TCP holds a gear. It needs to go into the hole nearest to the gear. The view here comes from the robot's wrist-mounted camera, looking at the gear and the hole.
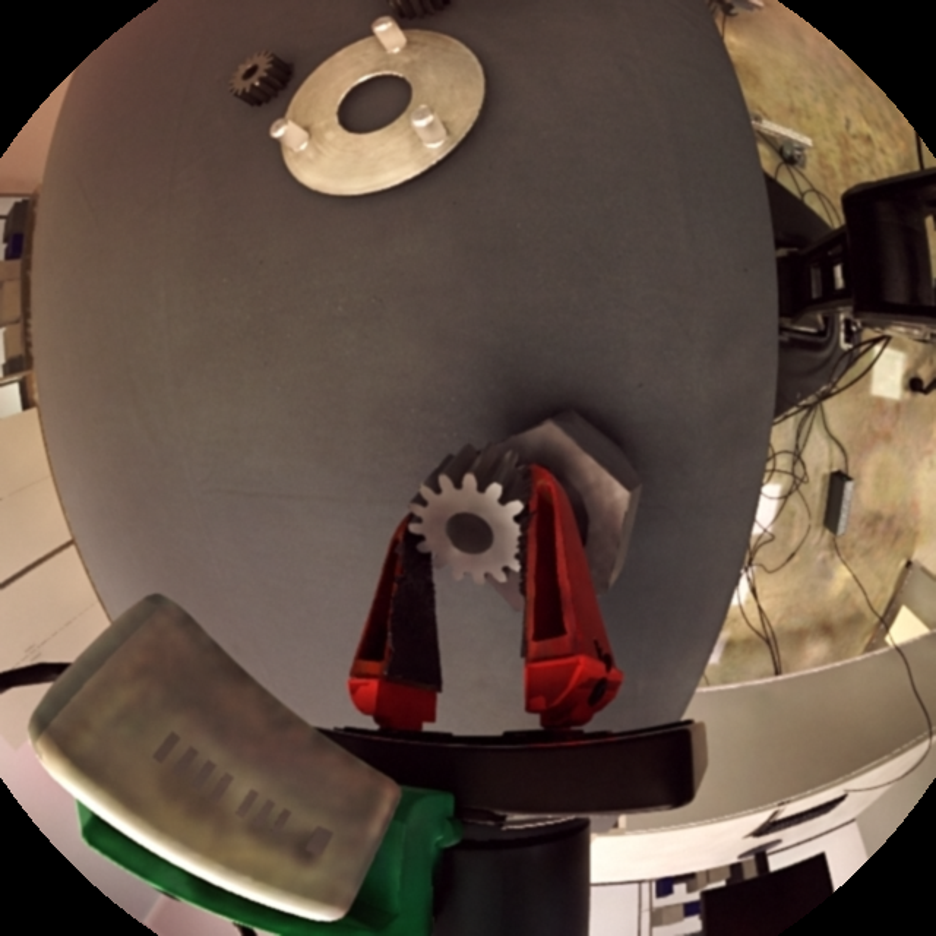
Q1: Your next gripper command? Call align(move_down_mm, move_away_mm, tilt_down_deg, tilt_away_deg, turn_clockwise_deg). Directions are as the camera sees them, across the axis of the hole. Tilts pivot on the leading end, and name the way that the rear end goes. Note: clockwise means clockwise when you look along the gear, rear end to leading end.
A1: align(14.7, -8.0, -24, 5, 0)

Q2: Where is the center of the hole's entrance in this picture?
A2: (533, 522)

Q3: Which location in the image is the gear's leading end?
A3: (489, 495)

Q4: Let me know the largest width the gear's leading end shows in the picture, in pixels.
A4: 115

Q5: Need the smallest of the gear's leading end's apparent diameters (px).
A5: 98

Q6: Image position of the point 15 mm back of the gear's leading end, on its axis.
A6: (478, 516)

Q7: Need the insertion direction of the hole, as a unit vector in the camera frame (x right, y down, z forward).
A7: [0.54, -0.05, 0.84]

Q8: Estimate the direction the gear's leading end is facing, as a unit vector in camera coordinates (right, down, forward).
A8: [0.30, -0.41, 0.86]

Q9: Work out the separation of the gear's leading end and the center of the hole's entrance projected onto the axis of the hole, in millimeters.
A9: 11.8

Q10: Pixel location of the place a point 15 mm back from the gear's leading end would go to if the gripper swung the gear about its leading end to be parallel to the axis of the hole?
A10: (467, 500)

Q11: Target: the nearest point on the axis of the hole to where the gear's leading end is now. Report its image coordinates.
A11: (520, 528)

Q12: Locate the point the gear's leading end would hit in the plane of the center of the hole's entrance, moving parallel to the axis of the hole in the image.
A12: (504, 492)
